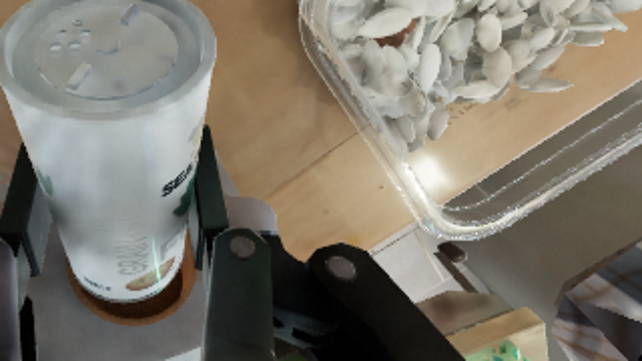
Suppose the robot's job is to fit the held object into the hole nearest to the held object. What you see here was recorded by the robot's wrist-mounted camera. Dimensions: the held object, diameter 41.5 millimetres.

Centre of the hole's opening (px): (133, 254)
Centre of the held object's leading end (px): (126, 241)
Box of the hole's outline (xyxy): [71, 202, 191, 319]
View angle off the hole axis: 25°
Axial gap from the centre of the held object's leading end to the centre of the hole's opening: 11.5 mm
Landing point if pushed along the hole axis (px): (123, 256)

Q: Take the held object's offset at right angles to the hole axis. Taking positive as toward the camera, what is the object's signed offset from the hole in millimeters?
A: +1.3 mm

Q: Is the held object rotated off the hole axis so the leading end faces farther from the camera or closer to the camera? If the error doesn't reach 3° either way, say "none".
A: Farther

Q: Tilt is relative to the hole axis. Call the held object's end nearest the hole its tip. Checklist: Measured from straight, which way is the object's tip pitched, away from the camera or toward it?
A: The tip is pitched 4° away from the camera.
